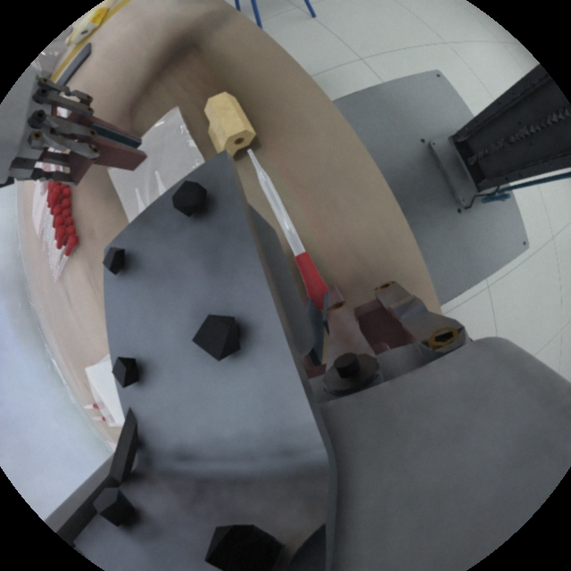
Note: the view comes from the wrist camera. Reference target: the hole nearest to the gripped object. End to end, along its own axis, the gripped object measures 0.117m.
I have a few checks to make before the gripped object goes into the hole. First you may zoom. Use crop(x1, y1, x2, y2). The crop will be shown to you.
crop(210, 130, 310, 230)
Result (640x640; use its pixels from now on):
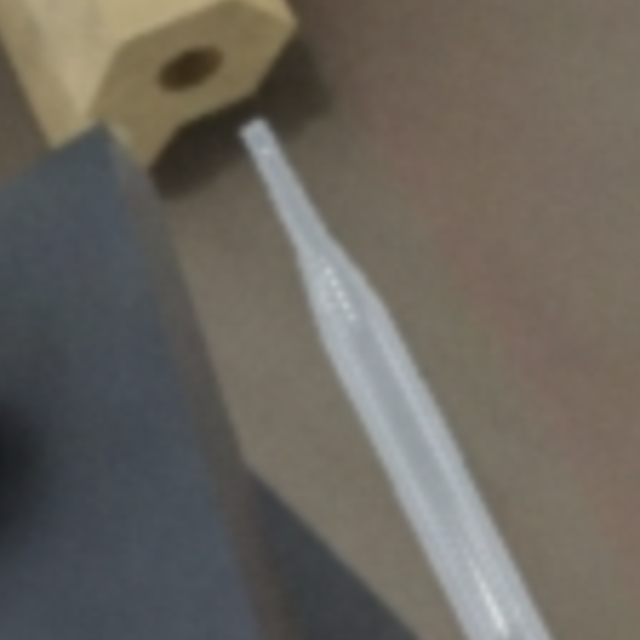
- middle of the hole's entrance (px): (189, 69)
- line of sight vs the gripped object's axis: 62°
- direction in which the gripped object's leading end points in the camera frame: [-0.43, -0.90, -0.11]
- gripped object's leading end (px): (253, 128)
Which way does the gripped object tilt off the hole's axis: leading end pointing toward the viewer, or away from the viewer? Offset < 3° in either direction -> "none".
none
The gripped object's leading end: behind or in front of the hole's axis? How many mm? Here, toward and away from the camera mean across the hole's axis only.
behind, 0.3 mm
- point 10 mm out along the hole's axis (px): (225, 138)
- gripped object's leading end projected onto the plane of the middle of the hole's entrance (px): (216, 58)
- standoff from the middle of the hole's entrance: 10.3 mm
